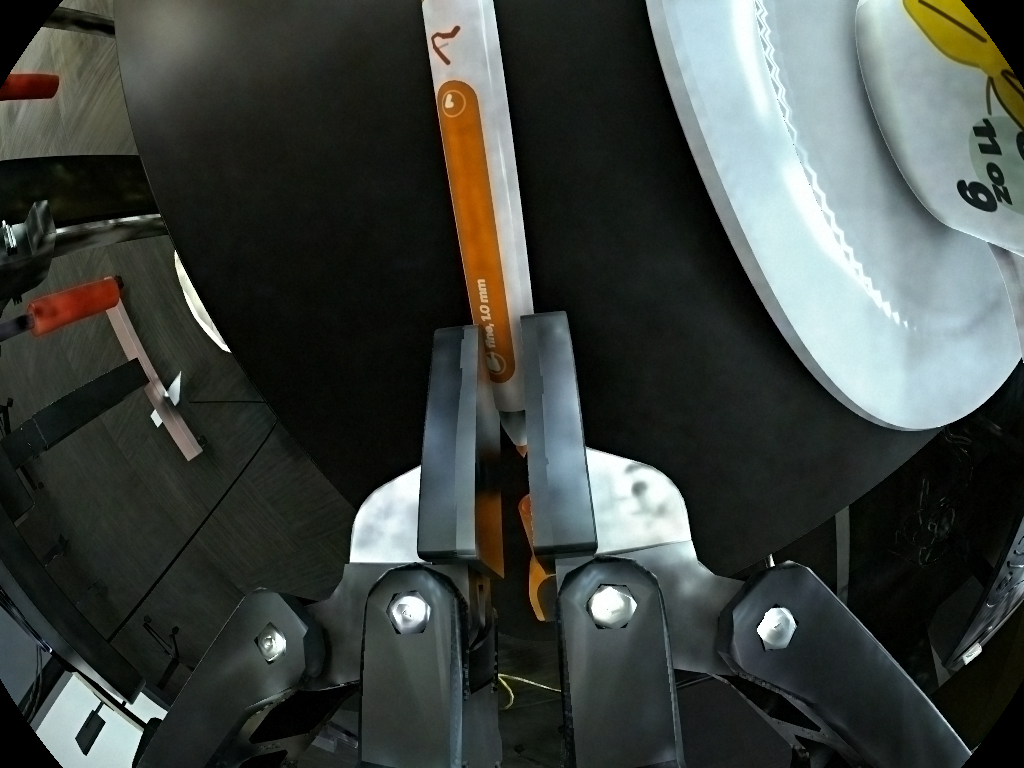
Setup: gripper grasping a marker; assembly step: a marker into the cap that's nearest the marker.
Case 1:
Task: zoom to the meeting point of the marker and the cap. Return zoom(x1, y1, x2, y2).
zoom(450, 290, 740, 580)
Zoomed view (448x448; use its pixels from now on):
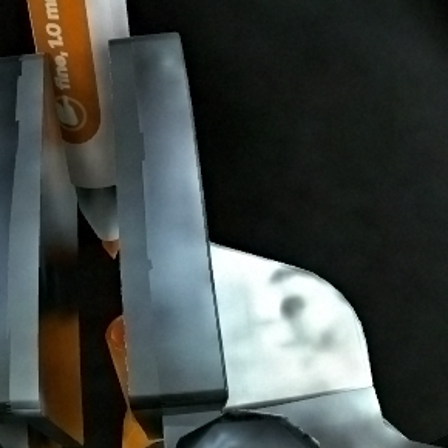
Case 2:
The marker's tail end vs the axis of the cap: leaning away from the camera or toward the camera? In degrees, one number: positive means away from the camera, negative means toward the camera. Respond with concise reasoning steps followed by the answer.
If it were straight, the marker would be seen about 59° from end-on
It's seen about 48° from end-on
Its tail end leans 59 - 48 = 11° toward the camera, so its leading end points away from the camera
Answer: -11
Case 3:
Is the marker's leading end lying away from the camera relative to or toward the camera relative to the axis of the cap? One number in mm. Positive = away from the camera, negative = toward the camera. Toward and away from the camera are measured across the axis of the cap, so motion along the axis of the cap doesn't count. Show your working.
Leading end at [114, 259], cap at [137, 328]
Gap along the axis ≈ 16.0 mm
Pushed straight in, it lands at [138, 345]
Its miss has a component of 16.9 px toward the camera
Scale that way ≈ 3.99 px/mm
Offset = 16.9 / 3.99 = 4.2 mm
Answer: -4.2
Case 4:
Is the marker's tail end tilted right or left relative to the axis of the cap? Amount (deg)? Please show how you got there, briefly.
Leading end at [114, 259]
30 mm back along its center line: [84, 60]
If it were straight, that would be at [56, 51]
The difference has a component of 24.5 px right
At about 8.6 px/mm, that's 24.5 / 8.6 = 2.8 mm
Its tail end leans asin(2.8 / 30) = 5° that way, so its leading end points left
Answer: right, 5 degrees
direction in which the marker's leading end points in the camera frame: [0.13, 0.84, 0.52]
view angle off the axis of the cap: 52 degrees
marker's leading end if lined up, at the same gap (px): [113, 243]
